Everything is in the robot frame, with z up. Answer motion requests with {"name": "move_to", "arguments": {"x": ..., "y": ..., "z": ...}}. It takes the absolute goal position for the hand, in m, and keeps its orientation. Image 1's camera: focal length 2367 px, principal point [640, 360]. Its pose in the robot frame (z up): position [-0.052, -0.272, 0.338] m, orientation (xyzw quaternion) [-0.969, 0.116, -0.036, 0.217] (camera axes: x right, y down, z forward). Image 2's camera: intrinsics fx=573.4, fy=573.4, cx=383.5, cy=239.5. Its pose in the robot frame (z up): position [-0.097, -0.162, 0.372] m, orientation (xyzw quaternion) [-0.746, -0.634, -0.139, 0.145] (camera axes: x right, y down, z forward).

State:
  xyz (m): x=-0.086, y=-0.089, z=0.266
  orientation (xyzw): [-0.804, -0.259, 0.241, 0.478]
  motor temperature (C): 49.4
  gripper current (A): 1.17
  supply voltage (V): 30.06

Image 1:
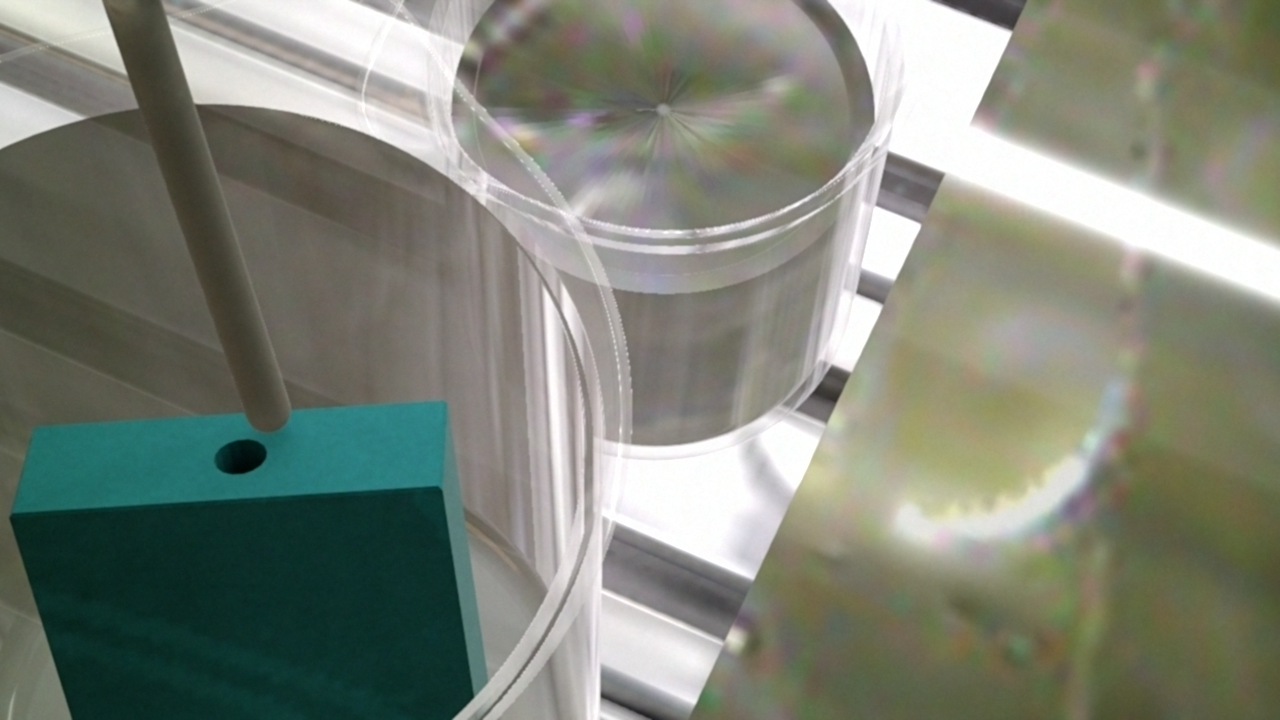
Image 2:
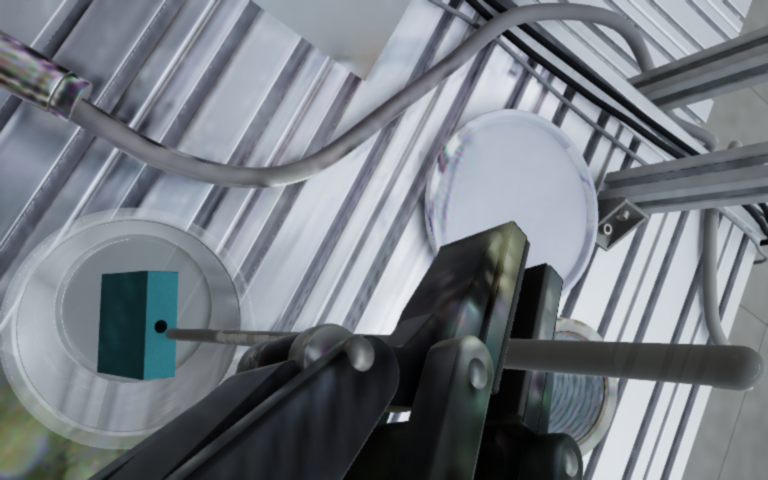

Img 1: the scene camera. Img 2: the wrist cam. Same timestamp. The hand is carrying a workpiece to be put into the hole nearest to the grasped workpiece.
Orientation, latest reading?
[-0.804, -0.259, 0.241, 0.478]
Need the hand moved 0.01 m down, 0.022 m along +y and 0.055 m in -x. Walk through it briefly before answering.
Now at x=-0.086, y=-0.089, z=0.266
Move by x=-0.055, y=0.022, z=-0.010
x: -0.086 - 0.055 = -0.141
y: -0.089 + 0.022 = -0.067
z: 0.266 - 0.010 = 0.256
Final answer: {"name": "move_to", "arguments": {"x": -0.141, "y": -0.067, "z": 0.256}}
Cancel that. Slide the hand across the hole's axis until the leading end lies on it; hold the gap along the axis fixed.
{"name": "move_to", "arguments": {"x": -0.090, "y": -0.092, "z": 0.268}}
